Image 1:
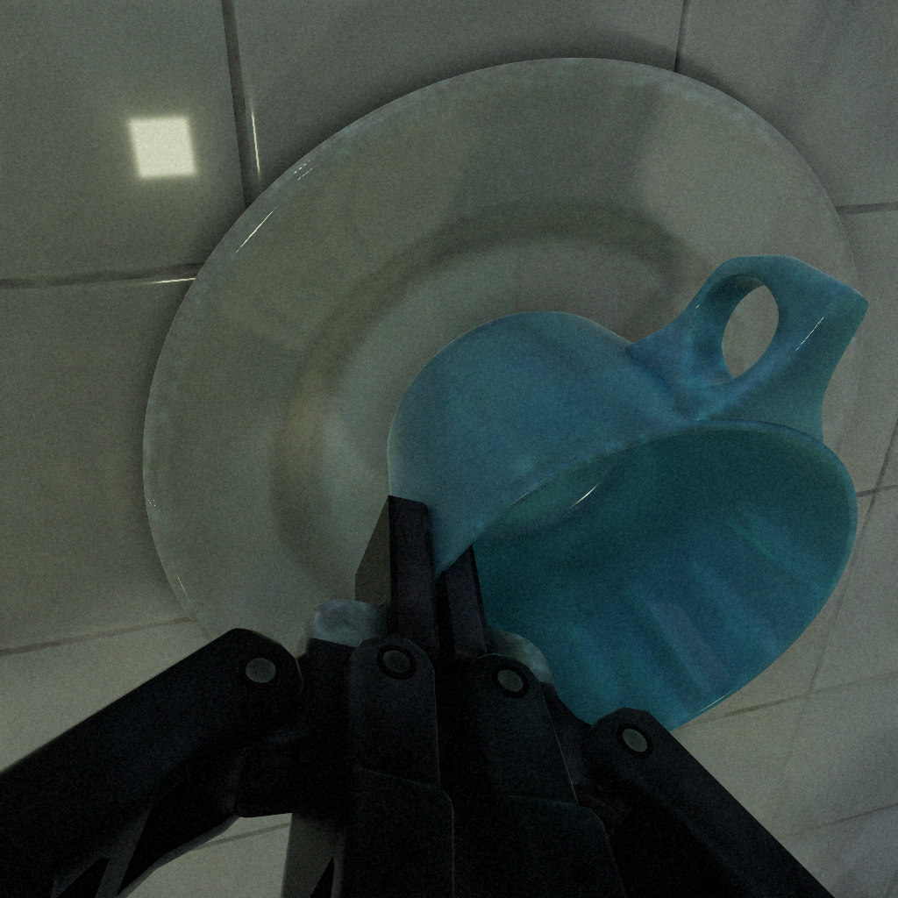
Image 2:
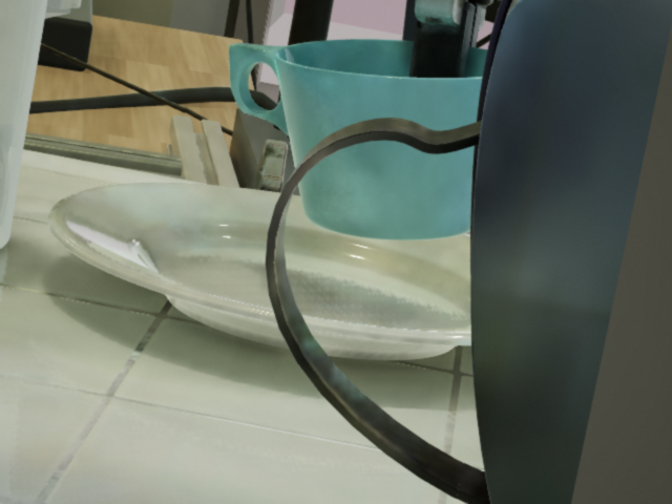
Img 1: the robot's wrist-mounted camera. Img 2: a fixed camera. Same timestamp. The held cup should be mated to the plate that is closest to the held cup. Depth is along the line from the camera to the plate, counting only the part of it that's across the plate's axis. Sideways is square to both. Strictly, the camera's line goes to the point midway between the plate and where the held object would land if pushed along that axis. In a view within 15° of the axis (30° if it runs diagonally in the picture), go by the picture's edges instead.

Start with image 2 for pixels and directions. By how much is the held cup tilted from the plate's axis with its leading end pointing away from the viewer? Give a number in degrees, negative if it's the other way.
1
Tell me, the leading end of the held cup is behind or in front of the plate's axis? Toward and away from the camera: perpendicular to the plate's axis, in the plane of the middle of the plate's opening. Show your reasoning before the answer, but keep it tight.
Image 2: leading end at [391, 222], plate at [326, 255]
Image 1: leading end at [516, 427], plate at [538, 463]
Let g be the gap along the axis, d the offset away from image 2's camera, and s the offset to the right in image 2
s ≈ 22.6 mm
In image 2 it looks 17.4 mm out along the axis: 0.98 g + 0.22 d = 17.4
In image 1 it looks 0.9 mm across the axis (right is positive): -0.86 d + 0.51 s = 0.9
Solving: g = 15.0 mm, d = 12.4 mm
So: Behind
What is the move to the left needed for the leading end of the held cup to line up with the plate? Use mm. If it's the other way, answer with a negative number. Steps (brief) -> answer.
Leading end at [391, 222], plate at [326, 255]
Gap along the axis ≈ 15.1 mm
Pushed straight in, it lands at [384, 259]
Its miss has a component of 58.1 px to the right
Scale that way ≈ 2.57 px/mm
Offset = 58.1 / 2.57 = 22.6 mm
So: 22.6
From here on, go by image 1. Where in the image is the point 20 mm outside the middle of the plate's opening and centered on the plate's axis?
[566, 502]
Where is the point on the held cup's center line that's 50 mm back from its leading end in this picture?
[605, 566]
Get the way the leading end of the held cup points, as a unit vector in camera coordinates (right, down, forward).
[-0.31, -0.59, 0.75]
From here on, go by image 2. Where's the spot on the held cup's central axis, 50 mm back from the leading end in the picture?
[400, 95]
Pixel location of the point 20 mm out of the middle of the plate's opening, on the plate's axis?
[335, 205]
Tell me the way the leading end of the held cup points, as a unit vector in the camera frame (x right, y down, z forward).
[-0.06, 0.97, 0.24]
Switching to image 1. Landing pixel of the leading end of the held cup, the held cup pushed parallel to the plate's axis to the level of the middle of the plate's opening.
[497, 400]
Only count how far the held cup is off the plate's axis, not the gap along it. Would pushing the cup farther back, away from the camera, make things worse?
No
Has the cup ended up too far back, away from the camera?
No
